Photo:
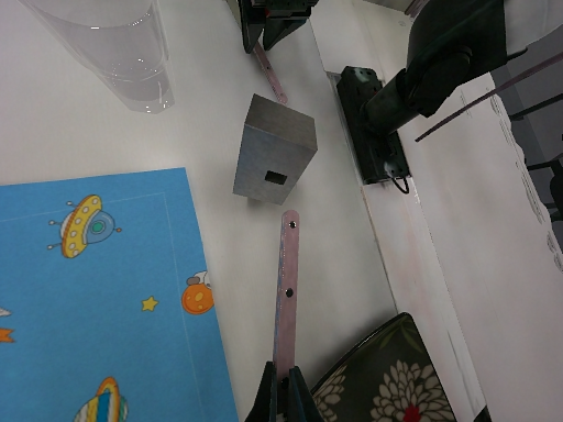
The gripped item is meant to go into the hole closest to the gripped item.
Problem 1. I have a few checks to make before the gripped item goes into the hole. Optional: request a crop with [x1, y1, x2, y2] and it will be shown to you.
[250, 140, 380, 270]
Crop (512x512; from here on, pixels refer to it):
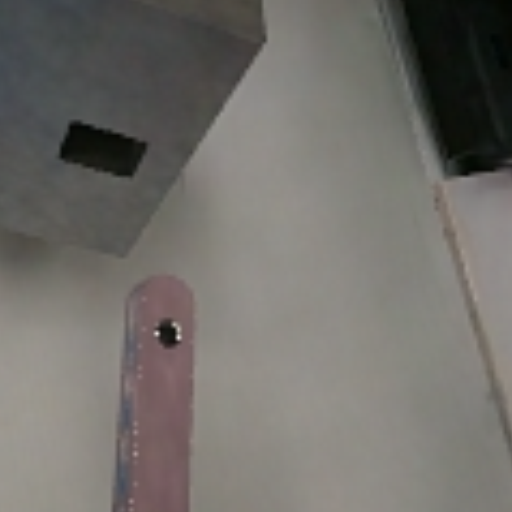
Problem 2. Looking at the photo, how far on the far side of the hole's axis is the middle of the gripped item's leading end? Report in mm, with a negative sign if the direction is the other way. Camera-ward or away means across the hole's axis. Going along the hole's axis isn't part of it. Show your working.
Leading end at (162, 278), hole at (102, 151)
Gap along the axis ≈ 25.6 mm
Pushed straight in, it lands at (163, 182)
Its miss has a component of 27.8 px to the far side
Scale that way ≈ 3.21 px/mm
Offset = 27.8 / 3.21 = 8.7 mm
Answer: +8.7
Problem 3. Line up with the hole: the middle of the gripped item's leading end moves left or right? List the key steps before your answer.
Leading end at (162, 278), hole at (102, 151)
Gap along the axis ≈ 25.6 mm
Pushed straight in, it lands at (163, 182)
Its miss has a component of 62.9 px right
Scale that way ≈ 4.63 px/mm
Offset = 62.9 / 4.63 = 13.6 mm
Answer: Left
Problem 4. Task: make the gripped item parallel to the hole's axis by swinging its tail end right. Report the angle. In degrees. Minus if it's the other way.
+1
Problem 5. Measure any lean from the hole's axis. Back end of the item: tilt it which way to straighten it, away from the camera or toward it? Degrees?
Toward the camera, 15°
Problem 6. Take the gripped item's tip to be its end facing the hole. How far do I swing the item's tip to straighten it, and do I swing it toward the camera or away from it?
15°, away from the camera
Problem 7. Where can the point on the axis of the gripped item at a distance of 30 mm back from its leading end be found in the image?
(154, 432)
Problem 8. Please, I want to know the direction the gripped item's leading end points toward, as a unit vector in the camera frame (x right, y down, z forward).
[0.07, -0.95, 0.32]
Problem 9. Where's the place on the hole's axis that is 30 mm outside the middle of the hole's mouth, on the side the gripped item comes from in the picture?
(91, 269)
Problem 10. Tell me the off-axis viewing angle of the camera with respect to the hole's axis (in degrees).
46°
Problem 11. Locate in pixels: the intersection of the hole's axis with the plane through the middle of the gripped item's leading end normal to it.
(93, 249)
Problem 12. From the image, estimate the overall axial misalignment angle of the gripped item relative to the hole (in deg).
15°
